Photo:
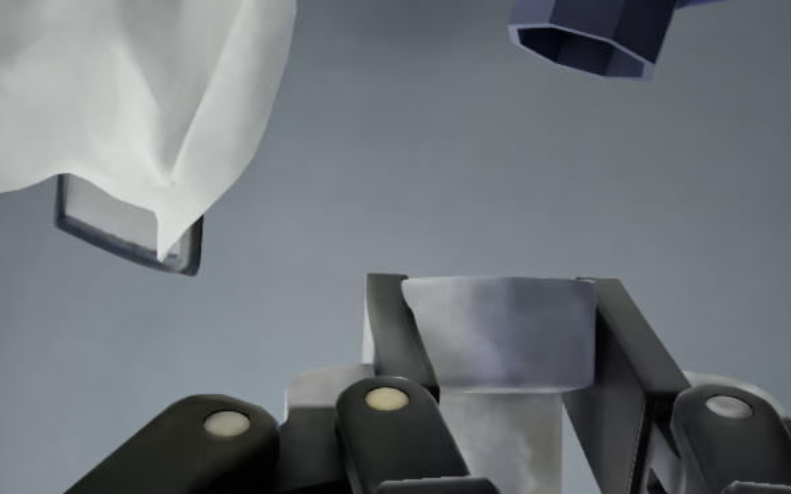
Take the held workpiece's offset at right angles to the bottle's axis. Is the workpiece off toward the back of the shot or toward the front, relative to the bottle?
Toward the back
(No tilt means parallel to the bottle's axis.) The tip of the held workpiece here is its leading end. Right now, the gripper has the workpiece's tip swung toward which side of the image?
Left
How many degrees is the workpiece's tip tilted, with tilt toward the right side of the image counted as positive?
-19°
